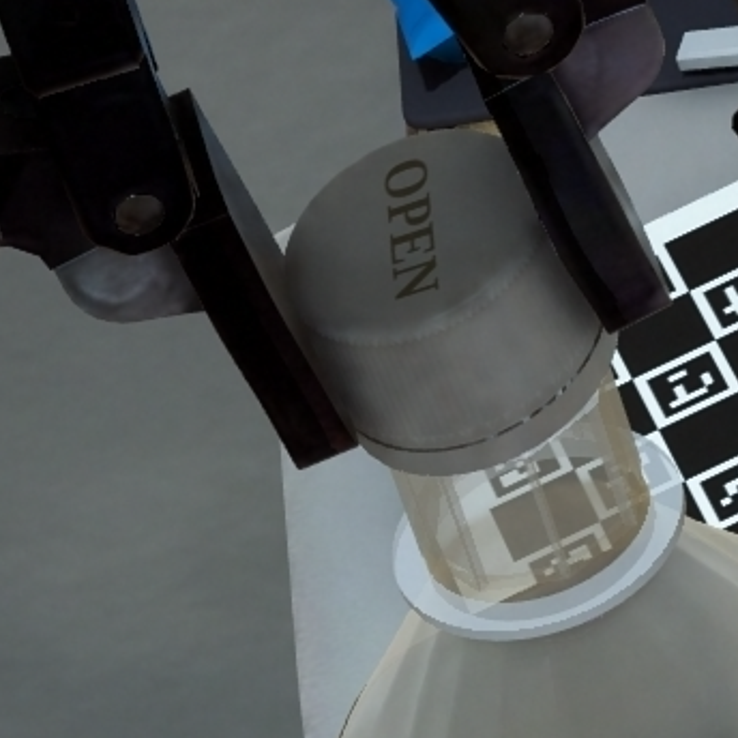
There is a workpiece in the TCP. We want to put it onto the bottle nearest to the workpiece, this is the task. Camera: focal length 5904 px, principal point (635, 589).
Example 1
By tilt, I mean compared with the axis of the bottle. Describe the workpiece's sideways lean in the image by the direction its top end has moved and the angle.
Left, 7°
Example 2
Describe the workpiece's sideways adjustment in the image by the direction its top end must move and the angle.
Right, 7°
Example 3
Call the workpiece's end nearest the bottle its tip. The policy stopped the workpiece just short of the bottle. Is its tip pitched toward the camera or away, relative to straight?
Its tip is pitched away from the camera.
